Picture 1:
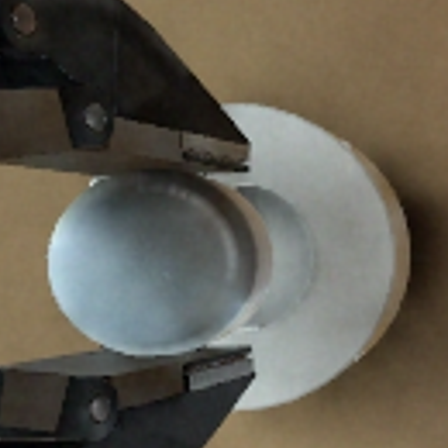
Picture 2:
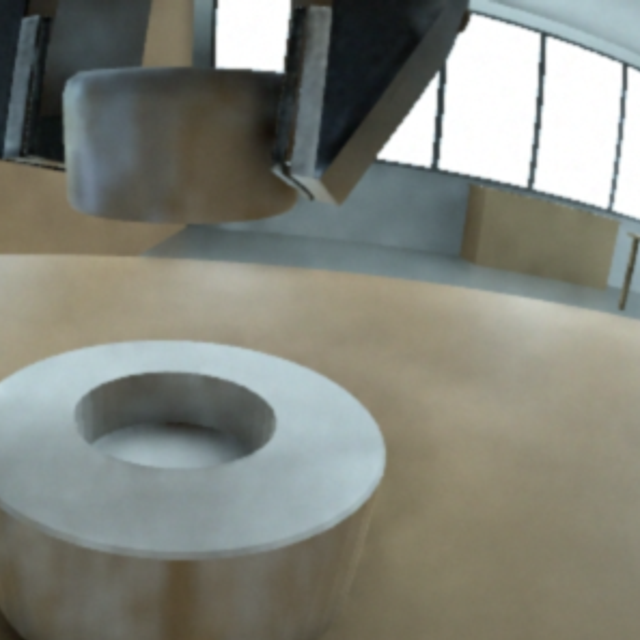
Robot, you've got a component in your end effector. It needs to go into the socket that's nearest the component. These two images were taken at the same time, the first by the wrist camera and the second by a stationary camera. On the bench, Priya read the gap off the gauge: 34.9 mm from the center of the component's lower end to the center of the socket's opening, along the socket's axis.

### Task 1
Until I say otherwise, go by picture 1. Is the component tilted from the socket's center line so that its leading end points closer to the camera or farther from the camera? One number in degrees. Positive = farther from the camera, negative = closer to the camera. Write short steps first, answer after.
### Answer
Leading end at (180, 260)
10 mm back along its center line: (165, 261)
If it were straight, that would be at (158, 262)
The difference has a component of 7.0 px closer to the camera
At about 6.13 px/mm, that's 7.0 / 6.13 = 1.1 mm
Its back end leans asin(1.1 / 10) = 6° that way, so its leading end points farther from the camera
Final answer: 6
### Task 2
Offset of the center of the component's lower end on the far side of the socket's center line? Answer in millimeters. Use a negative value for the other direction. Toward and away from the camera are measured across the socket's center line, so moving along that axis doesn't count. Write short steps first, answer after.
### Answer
Picture 1: leading end at (180, 260), socket at (236, 257)
Picture 2: leading end at (182, 196), socket at (175, 412)
Let g be the gap along the axis, d the offset away from picture 1's camera, and s the offset downward in picture 1
s ≈ -0.2 mm
In picture 1 it looks 9.5 mm out along the axis: 0.29 g + 0.96 d = 9.5
In picture 2 it looks 30.5 mm out along the axis: 0.89 g + 0.44 d + 0.15 s = 30.5
Solving: g = 34.6 mm, d = -0.5 mm
Final answer: -0.5
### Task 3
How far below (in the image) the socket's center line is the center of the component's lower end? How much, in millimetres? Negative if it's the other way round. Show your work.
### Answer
Leading end at (180, 260), socket at (236, 257)
Gap along the axis ≈ 34.9 mm
Pushed straight in, it lands at (240, 256)
Its miss has a component of 0.9 px up in the image
Scale that way ≈ 4.44 px/mm
Offset = 0.9 / 4.44 = 0.2 mm
Final answer: -0.2
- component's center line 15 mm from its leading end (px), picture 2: (182, 92)
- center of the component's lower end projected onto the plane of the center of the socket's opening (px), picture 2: (174, 414)
